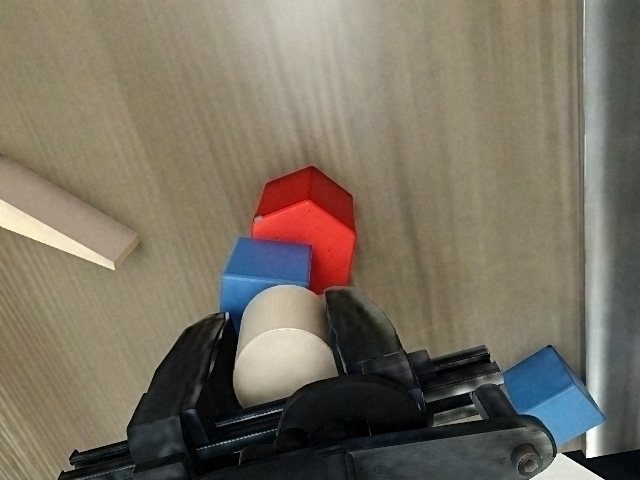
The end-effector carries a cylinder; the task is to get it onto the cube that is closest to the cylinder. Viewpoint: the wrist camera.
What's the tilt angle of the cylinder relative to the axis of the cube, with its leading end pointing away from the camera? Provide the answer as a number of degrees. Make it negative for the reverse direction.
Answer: 8
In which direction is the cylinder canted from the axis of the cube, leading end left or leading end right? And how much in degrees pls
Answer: left, 4 degrees
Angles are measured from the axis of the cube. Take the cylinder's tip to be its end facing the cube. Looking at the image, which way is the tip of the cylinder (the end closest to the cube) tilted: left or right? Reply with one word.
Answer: left
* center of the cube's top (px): [261, 319]
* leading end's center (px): [285, 326]
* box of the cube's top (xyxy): [216, 273, 309, 361]
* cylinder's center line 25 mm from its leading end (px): [285, 371]
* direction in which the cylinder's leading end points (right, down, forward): [-0.06, -0.31, 0.95]
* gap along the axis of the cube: 3 mm
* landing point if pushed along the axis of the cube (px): [286, 321]
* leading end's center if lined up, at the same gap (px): [259, 325]
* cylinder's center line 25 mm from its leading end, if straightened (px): [277, 380]
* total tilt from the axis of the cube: 9 degrees
